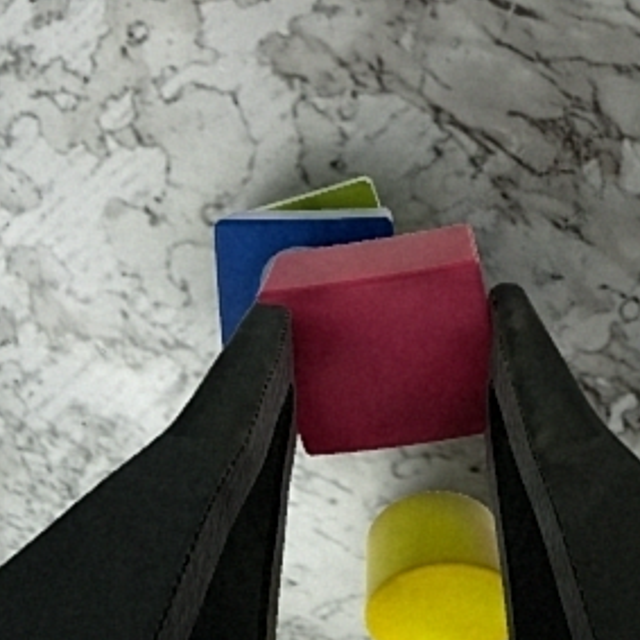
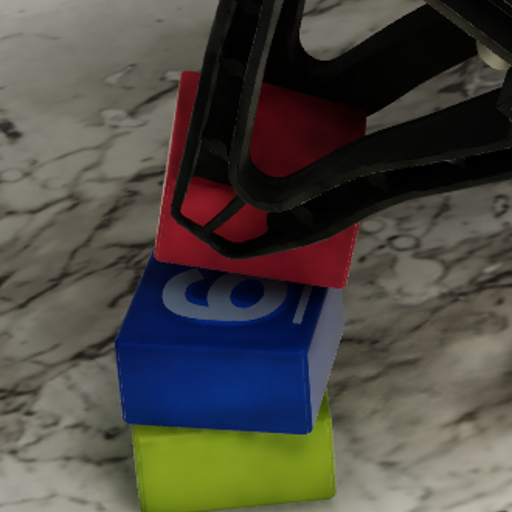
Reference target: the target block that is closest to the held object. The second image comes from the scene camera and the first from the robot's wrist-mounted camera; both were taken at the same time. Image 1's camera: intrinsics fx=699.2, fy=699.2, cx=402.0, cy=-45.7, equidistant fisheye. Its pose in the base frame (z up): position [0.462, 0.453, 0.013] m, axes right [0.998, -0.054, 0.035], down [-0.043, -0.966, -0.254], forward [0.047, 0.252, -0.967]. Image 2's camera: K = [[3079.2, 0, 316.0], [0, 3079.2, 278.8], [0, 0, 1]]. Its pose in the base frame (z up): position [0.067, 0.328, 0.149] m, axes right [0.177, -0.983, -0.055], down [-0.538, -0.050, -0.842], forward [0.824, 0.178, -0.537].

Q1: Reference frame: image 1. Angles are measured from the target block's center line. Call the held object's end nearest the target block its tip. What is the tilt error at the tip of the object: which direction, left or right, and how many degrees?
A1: Right, 2°
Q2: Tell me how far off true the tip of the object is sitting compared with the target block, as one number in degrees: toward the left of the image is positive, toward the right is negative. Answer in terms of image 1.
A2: -2°
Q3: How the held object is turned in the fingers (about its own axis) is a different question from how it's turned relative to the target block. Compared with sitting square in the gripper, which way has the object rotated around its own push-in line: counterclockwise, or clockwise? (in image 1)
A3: It has rotated counterclockwise, by 10 degrees.
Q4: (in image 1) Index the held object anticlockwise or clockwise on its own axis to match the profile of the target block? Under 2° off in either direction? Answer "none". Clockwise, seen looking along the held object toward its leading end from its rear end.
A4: Clockwise
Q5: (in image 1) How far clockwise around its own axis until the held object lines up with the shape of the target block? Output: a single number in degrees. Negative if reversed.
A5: +8
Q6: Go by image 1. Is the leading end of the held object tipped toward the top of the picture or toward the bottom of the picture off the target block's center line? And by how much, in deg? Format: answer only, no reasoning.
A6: Up, 13°
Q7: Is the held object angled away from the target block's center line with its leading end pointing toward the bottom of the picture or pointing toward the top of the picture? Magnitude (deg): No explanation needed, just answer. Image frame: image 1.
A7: Up, 13°
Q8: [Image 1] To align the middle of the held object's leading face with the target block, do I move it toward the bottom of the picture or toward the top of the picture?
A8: Up
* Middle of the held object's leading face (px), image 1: (389, 320)
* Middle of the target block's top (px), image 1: (306, 305)
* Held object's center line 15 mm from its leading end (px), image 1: (387, 369)
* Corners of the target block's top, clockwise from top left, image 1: (211, 219), (393, 215), (403, 383), (223, 385)
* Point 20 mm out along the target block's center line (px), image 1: (292, 338)
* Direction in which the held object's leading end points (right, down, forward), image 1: [0.01, 0.02, 1.00]
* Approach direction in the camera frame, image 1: [-0.03, 0.25, 0.97]
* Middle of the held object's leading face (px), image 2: (254, 217)
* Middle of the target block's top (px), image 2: (228, 292)
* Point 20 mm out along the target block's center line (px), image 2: (219, 179)
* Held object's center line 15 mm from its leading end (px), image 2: (269, 139)
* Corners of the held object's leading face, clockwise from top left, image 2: (168, 146), (351, 175), (345, 292), (152, 262)
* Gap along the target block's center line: 5 mm
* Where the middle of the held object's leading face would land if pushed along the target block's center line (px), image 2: (257, 245)
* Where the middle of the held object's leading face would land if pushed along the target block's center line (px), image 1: (389, 312)
